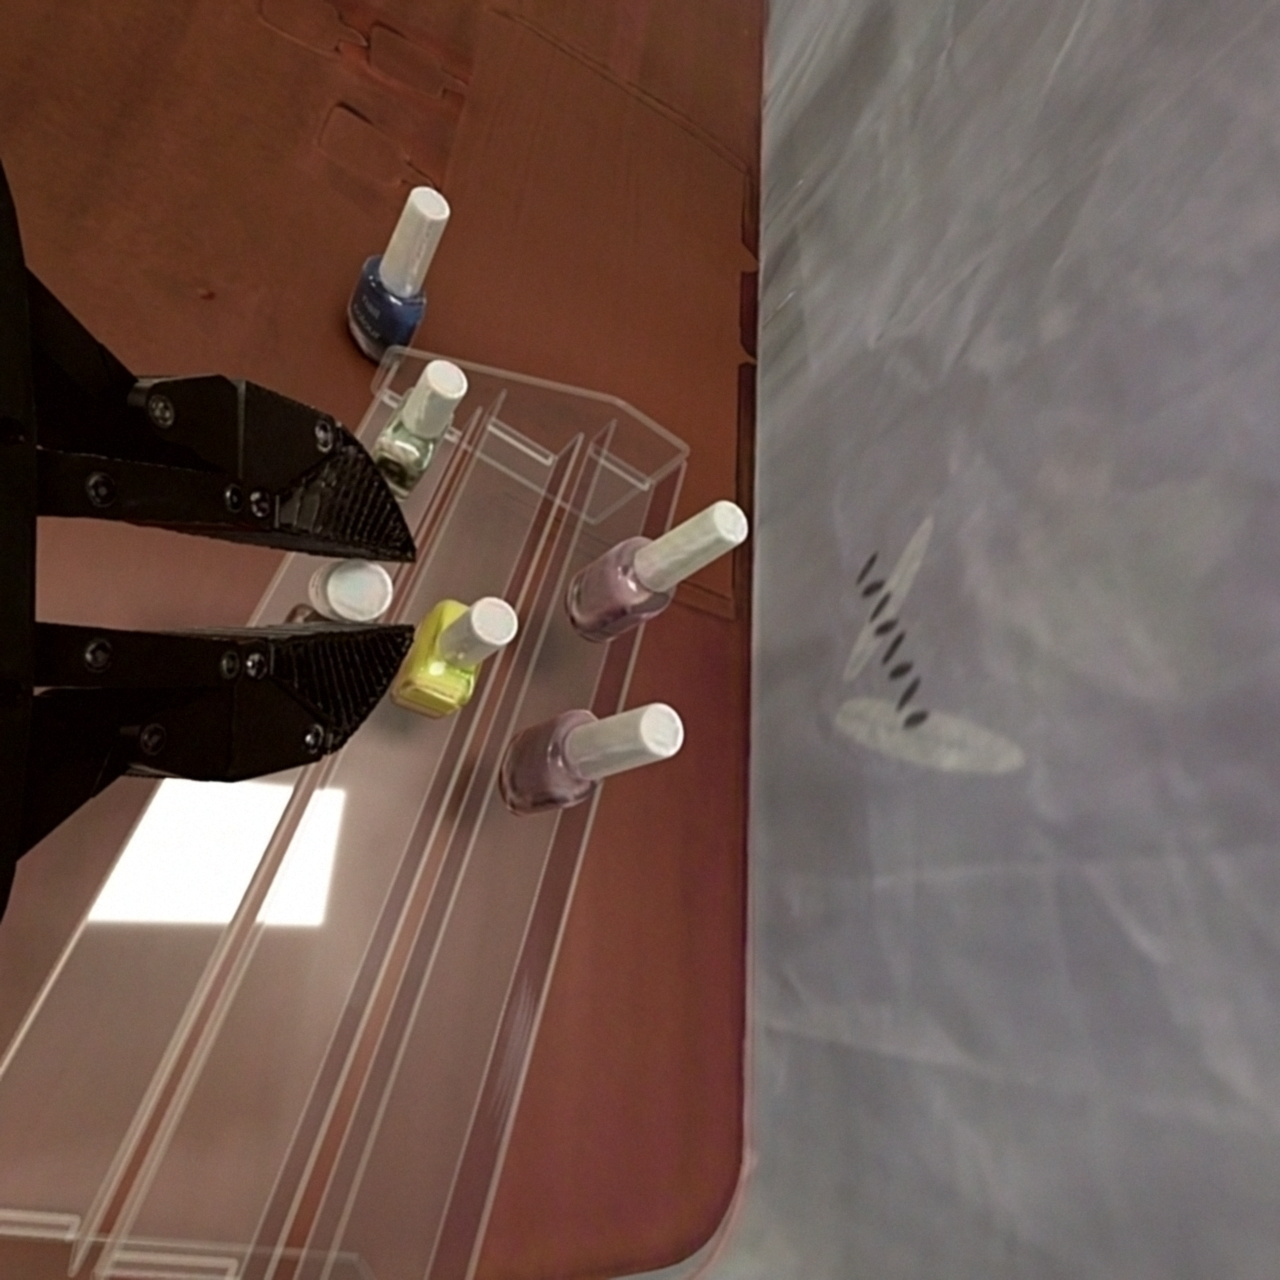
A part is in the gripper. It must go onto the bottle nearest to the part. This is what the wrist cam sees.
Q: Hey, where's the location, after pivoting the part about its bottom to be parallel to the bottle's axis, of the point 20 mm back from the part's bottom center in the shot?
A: [357, 565]
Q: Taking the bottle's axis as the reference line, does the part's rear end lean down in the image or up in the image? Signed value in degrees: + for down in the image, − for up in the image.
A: 20
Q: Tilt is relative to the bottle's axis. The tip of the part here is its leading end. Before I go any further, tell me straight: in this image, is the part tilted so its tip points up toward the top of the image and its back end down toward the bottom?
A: Yes
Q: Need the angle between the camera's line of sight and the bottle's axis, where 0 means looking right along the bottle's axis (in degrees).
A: 20
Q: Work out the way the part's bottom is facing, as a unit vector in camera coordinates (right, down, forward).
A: [-0.52, -0.06, 0.85]
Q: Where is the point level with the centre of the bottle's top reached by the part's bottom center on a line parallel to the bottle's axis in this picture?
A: [323, 616]
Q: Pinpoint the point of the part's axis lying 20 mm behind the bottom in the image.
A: [352, 590]
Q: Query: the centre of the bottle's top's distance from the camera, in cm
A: 23.7 cm
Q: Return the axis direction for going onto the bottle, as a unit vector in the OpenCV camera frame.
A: [-0.55, 0.28, 0.79]
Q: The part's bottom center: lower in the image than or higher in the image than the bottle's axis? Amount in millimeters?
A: 3.4 mm higher
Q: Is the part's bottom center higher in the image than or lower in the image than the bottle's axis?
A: higher
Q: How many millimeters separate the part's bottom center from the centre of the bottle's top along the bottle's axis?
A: 23.6 mm
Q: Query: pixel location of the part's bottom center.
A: [340, 591]
